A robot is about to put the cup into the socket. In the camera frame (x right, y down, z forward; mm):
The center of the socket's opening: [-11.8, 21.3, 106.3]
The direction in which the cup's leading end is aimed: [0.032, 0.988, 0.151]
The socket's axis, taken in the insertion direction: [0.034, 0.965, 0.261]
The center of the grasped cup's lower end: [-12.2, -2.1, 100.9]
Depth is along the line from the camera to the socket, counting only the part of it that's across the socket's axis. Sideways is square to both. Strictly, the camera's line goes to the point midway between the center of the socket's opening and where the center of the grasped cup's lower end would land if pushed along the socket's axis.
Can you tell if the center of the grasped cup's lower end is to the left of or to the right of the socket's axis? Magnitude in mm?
1 mm right

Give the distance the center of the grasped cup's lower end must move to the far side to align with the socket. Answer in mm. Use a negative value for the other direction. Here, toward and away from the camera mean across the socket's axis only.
-1

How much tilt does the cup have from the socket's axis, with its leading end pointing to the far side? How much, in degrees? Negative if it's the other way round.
-6

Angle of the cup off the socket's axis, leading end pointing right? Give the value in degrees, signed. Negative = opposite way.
-1
